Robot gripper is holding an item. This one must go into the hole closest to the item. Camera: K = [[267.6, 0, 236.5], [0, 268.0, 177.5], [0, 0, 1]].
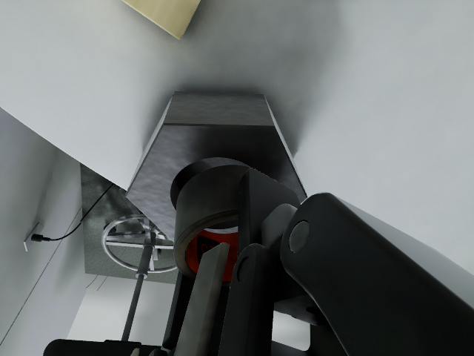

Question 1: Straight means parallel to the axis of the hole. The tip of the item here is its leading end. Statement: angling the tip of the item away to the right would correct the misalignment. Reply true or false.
true
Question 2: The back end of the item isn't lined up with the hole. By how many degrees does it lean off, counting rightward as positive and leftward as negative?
+4°
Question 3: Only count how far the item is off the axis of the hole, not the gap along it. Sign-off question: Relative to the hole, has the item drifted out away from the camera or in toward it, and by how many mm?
In toward the camera, 3.7 mm
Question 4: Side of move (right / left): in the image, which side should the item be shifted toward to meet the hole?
Left
